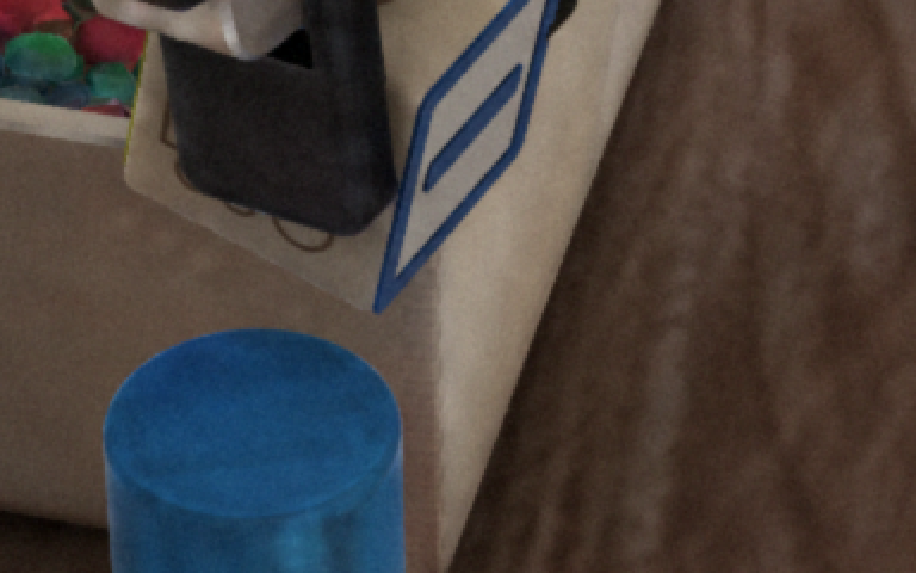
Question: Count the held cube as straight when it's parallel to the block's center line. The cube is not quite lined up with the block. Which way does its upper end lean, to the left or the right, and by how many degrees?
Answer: To the right, 7°
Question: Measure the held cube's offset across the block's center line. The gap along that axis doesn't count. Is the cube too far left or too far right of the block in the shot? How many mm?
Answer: Right, 7.7 mm
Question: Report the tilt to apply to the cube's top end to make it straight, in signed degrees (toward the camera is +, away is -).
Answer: -5°
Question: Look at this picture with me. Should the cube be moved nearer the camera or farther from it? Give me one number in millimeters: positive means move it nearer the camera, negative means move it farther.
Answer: +20.5 mm
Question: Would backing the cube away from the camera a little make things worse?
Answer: Yes
